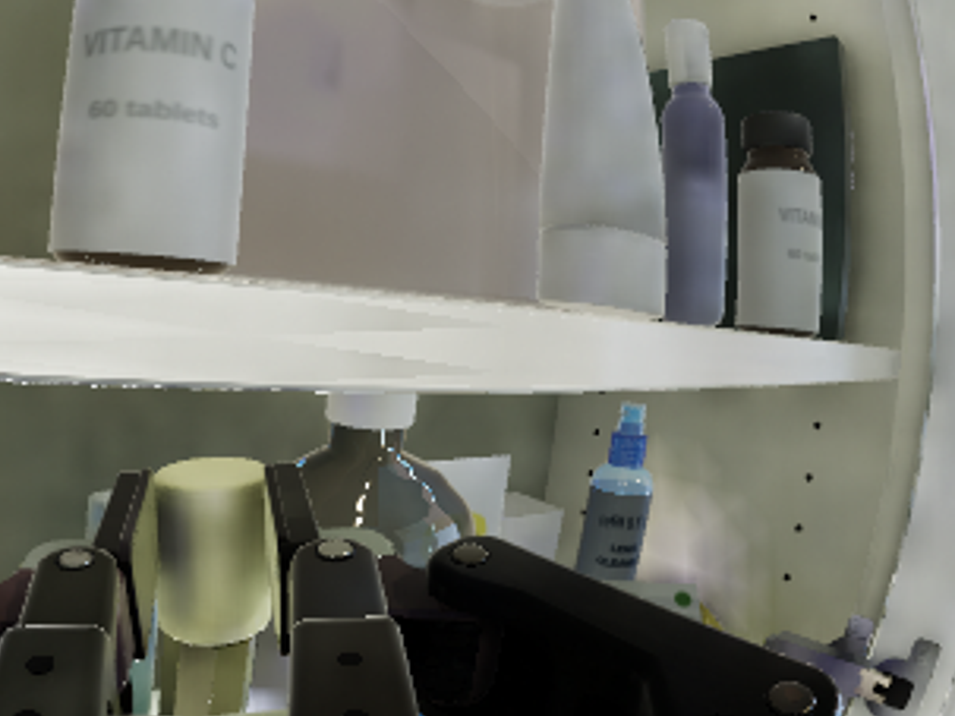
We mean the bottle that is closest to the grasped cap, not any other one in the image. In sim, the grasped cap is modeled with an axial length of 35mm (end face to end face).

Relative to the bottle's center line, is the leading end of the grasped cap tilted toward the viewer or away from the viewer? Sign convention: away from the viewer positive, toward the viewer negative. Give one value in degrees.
2

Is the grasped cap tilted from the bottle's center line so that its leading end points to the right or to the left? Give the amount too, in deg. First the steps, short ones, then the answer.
Leading end at x=214, y=620
30 mm back along its center line: x=209, y=493
If it were straight, that would be at x=227, y=492
The difference has a component of 17.7 px to the left
At about 4.81 px/mm, that's 17.7 / 4.81 = 3.7 mm
Its upper end leans asin(3.7 / 30) = 7° that way, so its leading end points to the right
=> 7° right

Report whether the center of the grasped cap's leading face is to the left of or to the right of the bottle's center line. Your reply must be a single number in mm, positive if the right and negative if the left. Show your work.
Leading end at x=214, y=620, bottle at x=211, y=626
Gap along the axis ≈ 2.8 mm
Pushed straight on, it lands at x=213, y=630
Its miss has a component of 2.7 px to the right
Scale that way ≈ 4.51 px/mm
Offset = 2.7 / 4.51 = 0.6 mm
=> 0.6
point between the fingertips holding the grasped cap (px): x=211, y=511
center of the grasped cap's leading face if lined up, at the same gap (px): x=212, y=616
